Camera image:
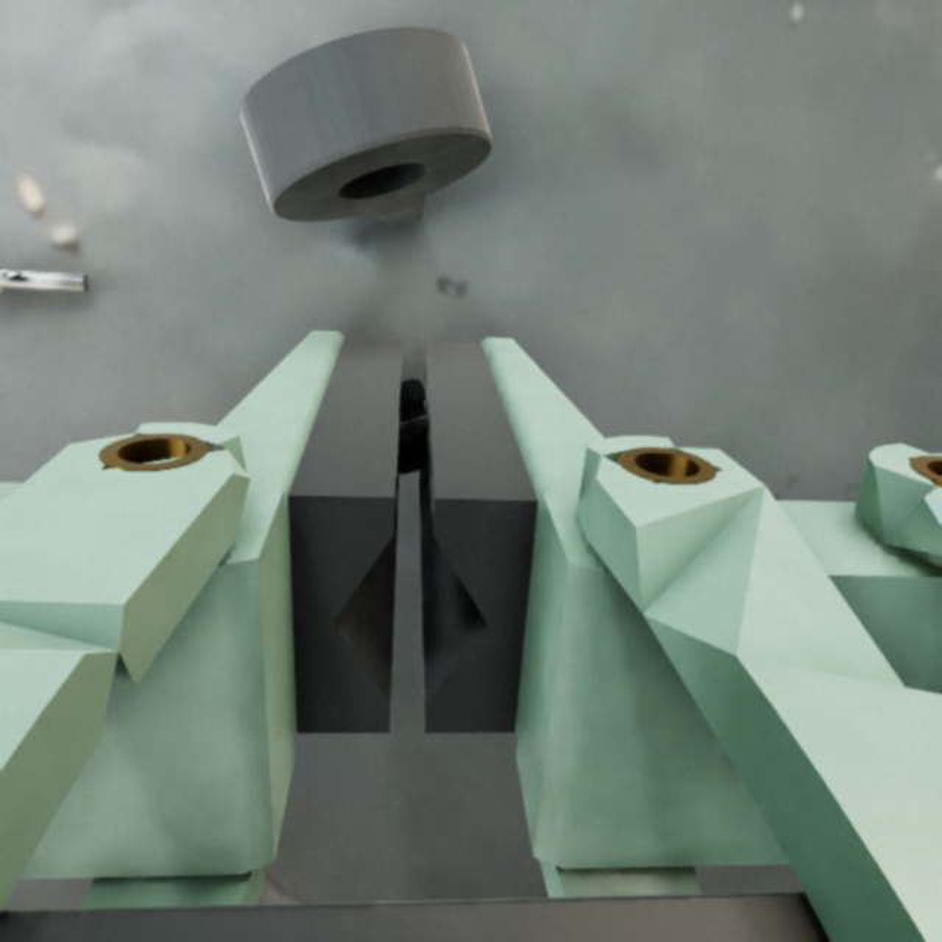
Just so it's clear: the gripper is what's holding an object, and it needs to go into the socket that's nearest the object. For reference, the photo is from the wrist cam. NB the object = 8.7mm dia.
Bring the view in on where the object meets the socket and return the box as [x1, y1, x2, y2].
[50, 40, 550, 540]
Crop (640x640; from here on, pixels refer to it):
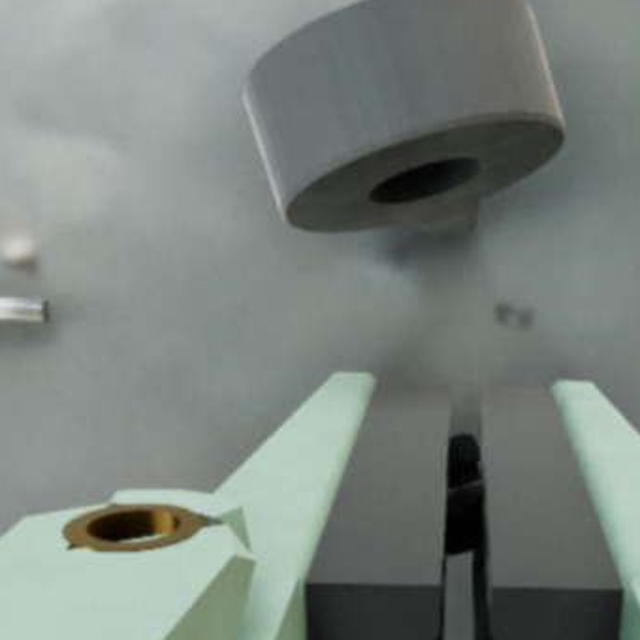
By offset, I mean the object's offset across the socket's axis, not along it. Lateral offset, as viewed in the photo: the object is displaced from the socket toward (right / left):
Left
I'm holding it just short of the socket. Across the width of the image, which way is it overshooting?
To the left.
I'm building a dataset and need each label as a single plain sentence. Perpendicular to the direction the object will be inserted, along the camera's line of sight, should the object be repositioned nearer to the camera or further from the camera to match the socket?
It should be repositioned further from the camera.
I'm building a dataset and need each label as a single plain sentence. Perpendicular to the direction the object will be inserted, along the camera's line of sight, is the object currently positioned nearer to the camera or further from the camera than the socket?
It is positioned nearer to the camera.
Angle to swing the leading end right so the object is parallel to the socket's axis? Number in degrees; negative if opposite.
1
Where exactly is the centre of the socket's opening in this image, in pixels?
(426, 181)
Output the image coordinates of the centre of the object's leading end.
(448, 438)
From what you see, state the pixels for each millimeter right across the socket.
9.9
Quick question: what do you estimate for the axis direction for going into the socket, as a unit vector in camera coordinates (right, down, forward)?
[-0.28, -0.95, -0.12]
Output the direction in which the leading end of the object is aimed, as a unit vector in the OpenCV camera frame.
[-0.30, -0.95, -0.09]
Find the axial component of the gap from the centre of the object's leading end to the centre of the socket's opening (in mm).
25.2 mm
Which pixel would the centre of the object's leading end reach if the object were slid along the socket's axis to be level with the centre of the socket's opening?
(373, 191)
